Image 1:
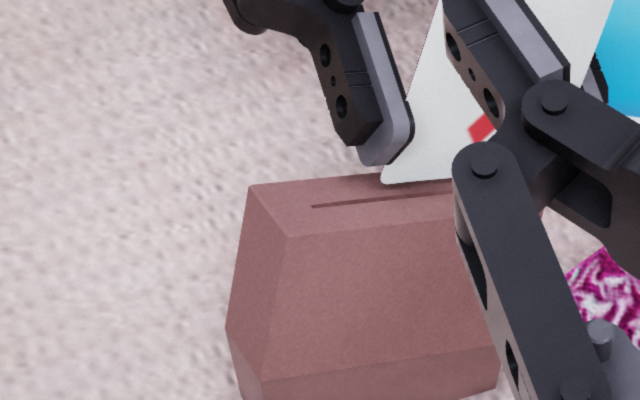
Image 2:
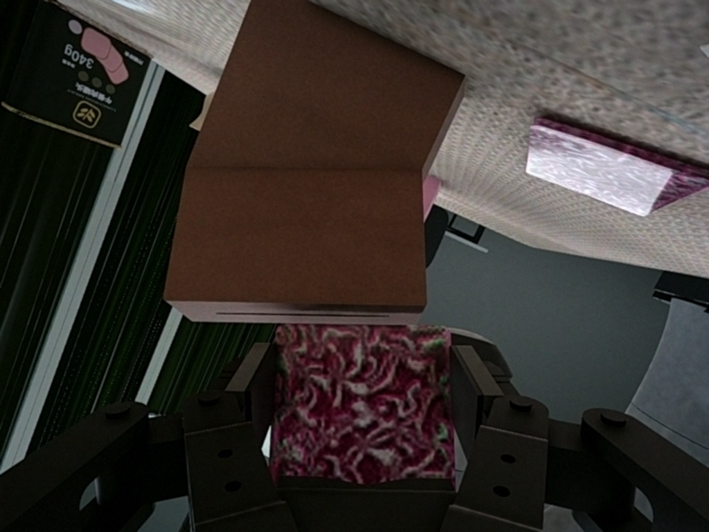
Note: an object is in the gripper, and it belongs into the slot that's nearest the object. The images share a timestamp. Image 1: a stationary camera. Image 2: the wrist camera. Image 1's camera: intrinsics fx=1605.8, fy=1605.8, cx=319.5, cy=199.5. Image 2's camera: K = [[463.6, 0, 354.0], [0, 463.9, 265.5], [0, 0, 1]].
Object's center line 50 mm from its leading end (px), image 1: [517, 29]
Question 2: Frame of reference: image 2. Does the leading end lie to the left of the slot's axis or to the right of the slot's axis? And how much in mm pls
Right, 20 mm
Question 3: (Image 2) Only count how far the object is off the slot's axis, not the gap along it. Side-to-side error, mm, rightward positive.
20 mm
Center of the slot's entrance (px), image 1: [404, 196]
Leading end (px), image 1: [465, 176]
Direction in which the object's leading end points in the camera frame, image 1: [-0.22, 0.77, 0.59]
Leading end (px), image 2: [363, 324]
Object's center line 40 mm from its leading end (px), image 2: [361, 455]
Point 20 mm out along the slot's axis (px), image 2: [298, 375]
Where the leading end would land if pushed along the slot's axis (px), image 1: [462, 186]
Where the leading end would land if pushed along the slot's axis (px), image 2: [363, 314]
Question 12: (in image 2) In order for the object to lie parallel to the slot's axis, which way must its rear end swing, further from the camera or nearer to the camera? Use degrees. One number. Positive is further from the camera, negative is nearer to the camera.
-7
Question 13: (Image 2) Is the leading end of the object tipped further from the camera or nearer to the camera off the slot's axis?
Nearer
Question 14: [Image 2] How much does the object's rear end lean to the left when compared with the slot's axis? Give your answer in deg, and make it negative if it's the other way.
-1
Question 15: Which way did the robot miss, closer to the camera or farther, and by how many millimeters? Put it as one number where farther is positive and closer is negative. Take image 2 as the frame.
-3 mm
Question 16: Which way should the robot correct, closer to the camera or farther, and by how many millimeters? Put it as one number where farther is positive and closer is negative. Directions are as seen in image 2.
+3 mm
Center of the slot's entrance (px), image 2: [302, 314]
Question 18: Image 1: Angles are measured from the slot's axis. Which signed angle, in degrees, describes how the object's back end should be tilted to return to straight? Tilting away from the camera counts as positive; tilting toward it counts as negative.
+6°
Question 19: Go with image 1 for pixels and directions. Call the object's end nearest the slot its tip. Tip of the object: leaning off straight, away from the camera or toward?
Away
